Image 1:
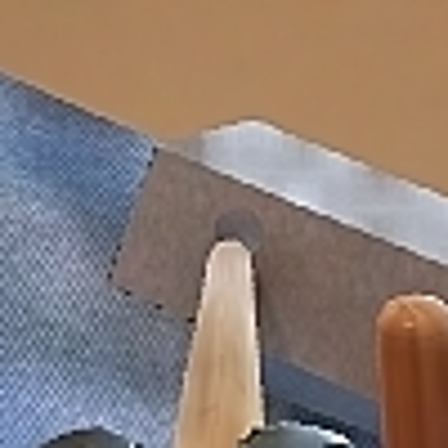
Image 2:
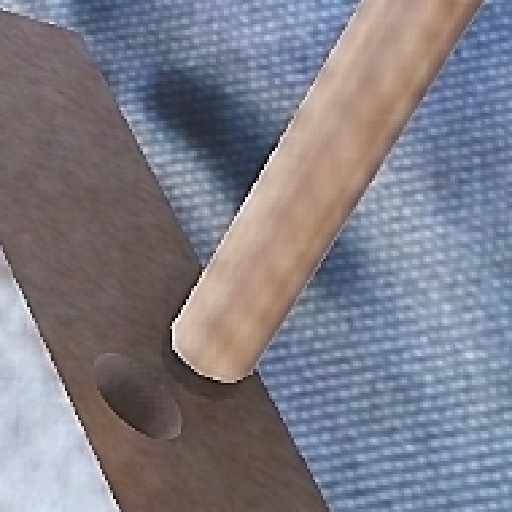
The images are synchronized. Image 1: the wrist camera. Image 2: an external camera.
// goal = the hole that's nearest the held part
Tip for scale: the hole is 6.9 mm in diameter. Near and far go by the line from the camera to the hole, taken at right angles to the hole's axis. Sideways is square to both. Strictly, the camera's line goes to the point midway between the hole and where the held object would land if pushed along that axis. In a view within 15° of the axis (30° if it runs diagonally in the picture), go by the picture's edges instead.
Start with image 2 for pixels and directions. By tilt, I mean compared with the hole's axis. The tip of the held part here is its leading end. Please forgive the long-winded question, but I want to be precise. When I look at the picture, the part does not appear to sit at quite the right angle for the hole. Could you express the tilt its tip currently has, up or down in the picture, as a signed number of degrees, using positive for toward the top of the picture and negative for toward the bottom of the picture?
-13°
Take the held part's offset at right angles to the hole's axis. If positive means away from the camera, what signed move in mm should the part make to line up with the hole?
-3 mm
